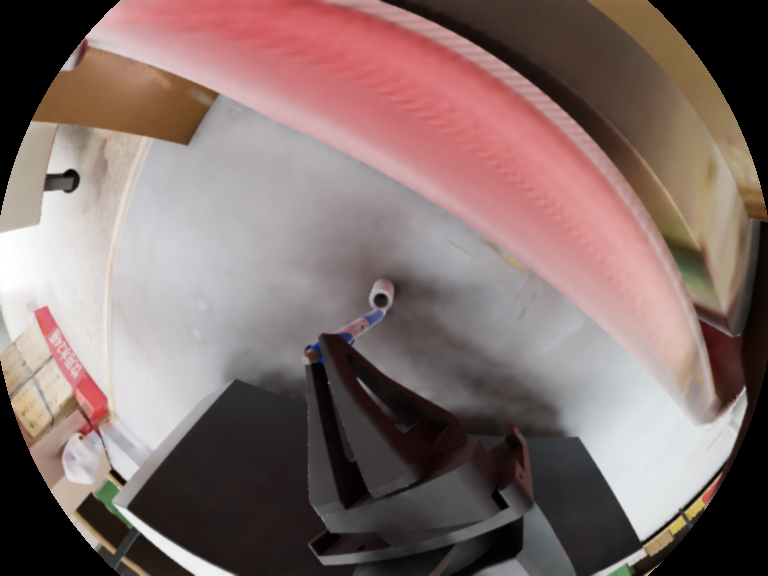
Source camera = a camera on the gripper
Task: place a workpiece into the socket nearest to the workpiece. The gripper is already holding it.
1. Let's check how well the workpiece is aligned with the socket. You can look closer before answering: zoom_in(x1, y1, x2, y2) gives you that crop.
zoom_in(350, 260, 450, 360)
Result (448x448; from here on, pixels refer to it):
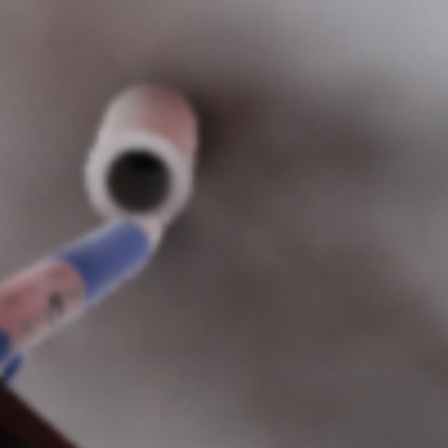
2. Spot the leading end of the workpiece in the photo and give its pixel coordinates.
[152, 228]
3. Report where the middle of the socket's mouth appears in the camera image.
[138, 181]
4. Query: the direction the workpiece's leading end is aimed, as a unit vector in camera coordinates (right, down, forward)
[0.25, -0.08, 0.97]
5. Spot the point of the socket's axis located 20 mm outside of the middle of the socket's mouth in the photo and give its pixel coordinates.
[130, 213]
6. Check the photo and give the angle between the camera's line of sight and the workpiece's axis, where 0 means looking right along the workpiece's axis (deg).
17°
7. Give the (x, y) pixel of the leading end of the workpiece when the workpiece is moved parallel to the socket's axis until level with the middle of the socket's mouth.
[153, 223]
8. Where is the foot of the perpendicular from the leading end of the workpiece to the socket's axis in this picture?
[137, 185]
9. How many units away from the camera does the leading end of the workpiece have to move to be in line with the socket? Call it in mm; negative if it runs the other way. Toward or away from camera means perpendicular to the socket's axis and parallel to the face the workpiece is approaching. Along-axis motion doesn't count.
-8
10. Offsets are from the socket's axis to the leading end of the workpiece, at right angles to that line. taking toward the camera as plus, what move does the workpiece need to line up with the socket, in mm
+8 mm
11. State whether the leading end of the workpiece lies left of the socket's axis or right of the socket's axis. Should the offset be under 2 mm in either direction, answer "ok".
Right
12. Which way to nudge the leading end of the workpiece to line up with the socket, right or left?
Left
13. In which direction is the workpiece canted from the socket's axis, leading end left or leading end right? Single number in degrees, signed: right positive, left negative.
13
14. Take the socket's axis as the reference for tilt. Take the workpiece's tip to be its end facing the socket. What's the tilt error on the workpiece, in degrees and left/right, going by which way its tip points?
13° right
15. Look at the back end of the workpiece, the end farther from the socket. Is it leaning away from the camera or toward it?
Toward it
